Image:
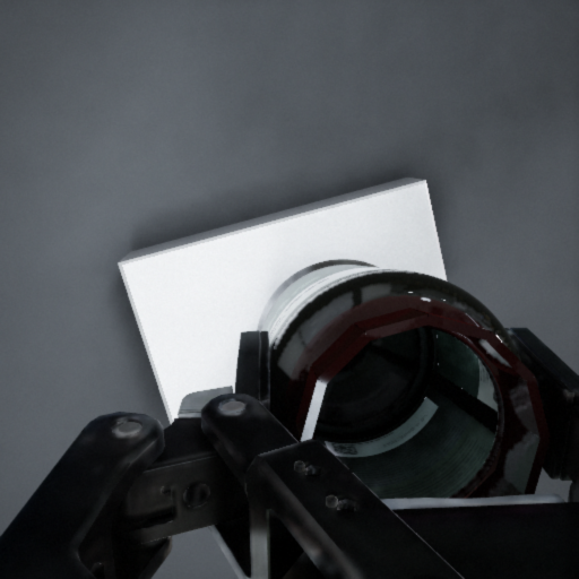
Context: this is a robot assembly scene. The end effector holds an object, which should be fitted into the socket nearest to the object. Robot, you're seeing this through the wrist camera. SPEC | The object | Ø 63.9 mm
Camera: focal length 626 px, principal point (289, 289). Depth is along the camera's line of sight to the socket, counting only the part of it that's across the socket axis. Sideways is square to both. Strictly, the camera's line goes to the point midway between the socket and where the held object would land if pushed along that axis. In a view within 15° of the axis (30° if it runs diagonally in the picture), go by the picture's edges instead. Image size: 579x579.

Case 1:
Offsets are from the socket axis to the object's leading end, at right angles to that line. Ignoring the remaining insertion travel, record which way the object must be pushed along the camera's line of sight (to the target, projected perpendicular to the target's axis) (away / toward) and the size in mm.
Toward, 0.9 mm
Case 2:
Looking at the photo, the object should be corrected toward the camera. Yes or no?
Yes
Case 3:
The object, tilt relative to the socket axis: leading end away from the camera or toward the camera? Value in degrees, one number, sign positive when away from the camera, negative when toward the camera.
+8
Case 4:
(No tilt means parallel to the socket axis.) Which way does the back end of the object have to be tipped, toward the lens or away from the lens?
Away from the lens
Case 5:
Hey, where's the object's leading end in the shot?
(344, 350)
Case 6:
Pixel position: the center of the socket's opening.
(340, 342)
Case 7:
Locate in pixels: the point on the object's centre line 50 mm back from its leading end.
(368, 376)
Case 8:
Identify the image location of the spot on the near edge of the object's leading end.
(307, 277)
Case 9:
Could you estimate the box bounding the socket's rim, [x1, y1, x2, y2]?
[255, 259, 423, 421]
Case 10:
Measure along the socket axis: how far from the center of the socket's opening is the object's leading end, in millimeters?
6.9 mm
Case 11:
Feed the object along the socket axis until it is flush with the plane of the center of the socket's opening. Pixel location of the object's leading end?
(341, 344)
